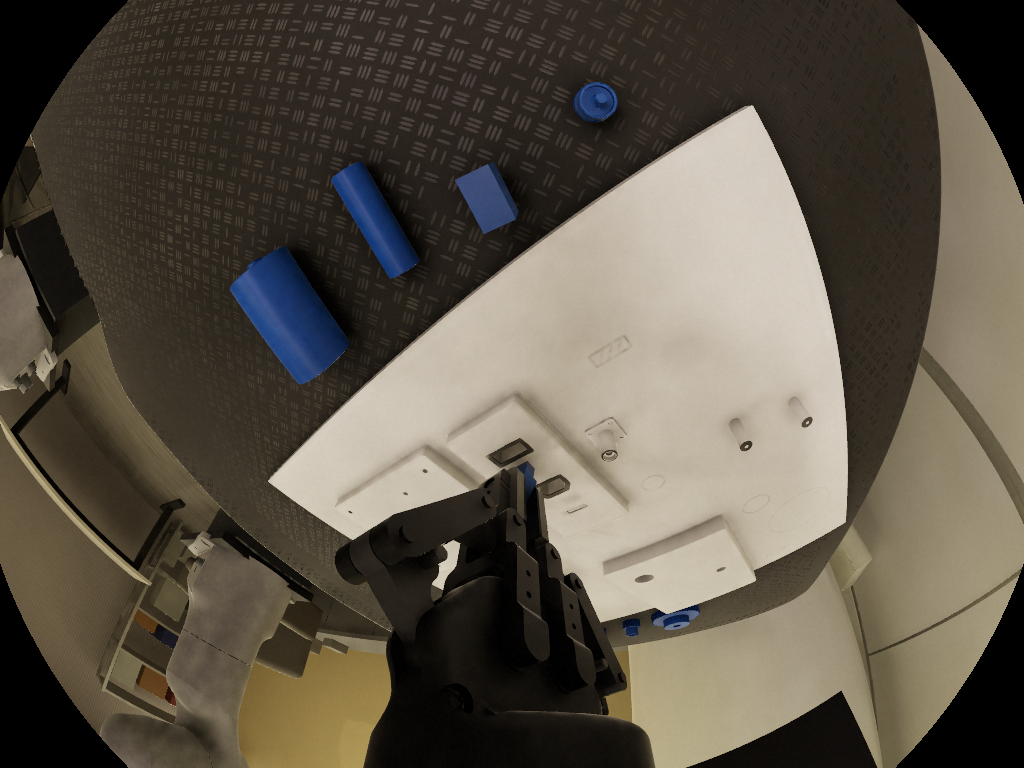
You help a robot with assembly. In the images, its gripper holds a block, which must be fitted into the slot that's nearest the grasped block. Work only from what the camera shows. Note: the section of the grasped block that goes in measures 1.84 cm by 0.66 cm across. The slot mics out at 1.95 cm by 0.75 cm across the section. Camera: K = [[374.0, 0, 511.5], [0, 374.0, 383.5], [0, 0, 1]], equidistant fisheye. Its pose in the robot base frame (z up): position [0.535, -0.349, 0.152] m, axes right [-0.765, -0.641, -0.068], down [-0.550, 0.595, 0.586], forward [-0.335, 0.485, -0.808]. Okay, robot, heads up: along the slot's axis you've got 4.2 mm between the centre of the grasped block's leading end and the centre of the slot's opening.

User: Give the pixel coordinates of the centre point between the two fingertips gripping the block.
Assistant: (513, 497)
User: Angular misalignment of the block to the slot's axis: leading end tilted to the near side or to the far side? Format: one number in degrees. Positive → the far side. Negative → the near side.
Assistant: 8
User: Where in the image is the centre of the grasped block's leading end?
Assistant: (517, 471)
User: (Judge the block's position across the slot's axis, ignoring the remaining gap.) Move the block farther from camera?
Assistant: No
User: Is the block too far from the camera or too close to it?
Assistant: Too far from the camera, by 9 mm.
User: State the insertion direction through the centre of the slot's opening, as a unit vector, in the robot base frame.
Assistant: [0.00, 0.00, -1.00]
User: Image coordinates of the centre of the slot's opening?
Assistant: (509, 453)
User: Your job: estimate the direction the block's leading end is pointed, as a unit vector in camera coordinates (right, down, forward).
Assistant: [0.14, -0.46, 0.88]
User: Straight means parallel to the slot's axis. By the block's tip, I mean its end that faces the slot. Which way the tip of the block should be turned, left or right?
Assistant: It should be turned to the left.
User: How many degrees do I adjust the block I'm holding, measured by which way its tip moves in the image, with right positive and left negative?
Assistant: -5°
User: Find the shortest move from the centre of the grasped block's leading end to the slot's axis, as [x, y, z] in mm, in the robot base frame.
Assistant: [9.6, -4.3, 0.0]
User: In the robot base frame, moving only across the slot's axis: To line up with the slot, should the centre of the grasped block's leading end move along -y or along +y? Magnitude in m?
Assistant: -y, 0.004 m
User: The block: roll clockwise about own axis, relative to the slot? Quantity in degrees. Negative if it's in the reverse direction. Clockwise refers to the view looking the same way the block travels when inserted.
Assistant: 0
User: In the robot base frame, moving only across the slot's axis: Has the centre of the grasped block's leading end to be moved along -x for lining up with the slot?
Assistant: No
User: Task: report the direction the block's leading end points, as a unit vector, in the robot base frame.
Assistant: [-0.15, 0.06, -0.99]
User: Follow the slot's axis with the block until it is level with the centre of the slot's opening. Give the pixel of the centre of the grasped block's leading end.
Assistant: (518, 465)
